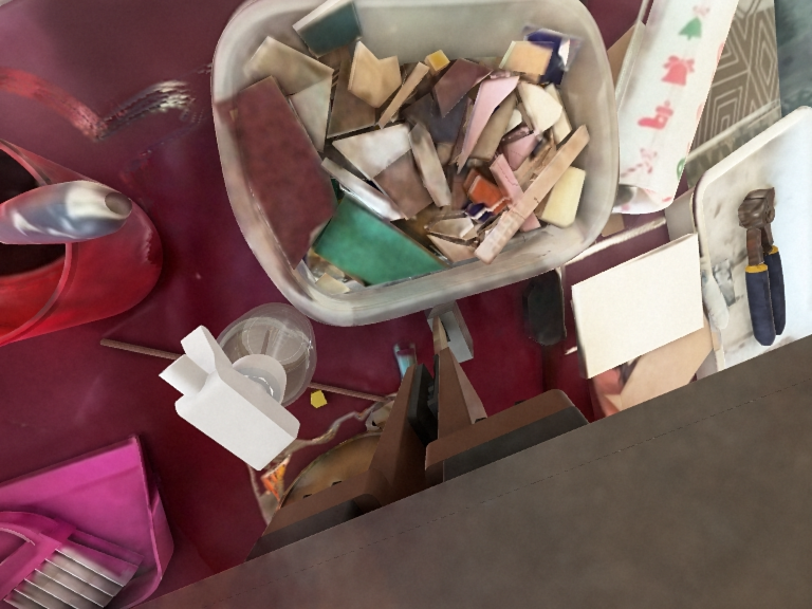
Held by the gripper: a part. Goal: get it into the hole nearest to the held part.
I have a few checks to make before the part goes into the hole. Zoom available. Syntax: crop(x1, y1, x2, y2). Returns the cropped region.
crop(400, 270, 510, 380)
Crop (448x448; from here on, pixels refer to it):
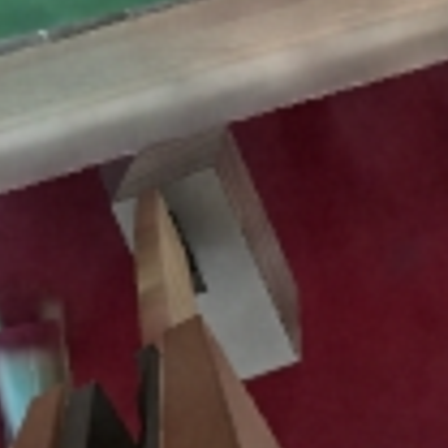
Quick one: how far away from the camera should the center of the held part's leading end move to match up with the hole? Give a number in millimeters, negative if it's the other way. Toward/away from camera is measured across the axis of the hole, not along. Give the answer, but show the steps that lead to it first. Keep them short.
Leading end at [160, 222], hole at [178, 254]
Gap along the axis ≈ 2.0 mm
Pushed straight in, it lands at [162, 219]
Its miss has a component of 28.2 px towards the camera
Scale that way ≈ 5.63 px/mm
Offset = 28.2 / 5.63 = 5.0 mm
=> 5.0
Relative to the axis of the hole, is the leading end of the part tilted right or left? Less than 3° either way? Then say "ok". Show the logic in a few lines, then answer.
Leading end at [160, 222]
30 mm back along its center line: [166, 281]
If it were straight, that would be at [140, 277]
The difference has a component of 25.3 px right
At about 6.95 px/mm, that's 25.3 / 6.95 = 3.6 mm
Its rear end leans asin(3.6 / 30) = 7° that way, so its leading end points left
=> Left
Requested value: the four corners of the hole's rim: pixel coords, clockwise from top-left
[149, 218], [172, 209], [208, 291], [184, 299]
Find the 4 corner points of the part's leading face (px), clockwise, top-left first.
[136, 193], [156, 185], [185, 252], [164, 259]
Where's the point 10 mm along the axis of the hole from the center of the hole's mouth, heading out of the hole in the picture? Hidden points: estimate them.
[173, 272]
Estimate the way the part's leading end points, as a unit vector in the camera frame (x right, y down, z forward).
[0.08, -0.22, 0.97]
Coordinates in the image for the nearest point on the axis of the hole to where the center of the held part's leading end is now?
[177, 258]
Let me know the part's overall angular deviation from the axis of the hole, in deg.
7°
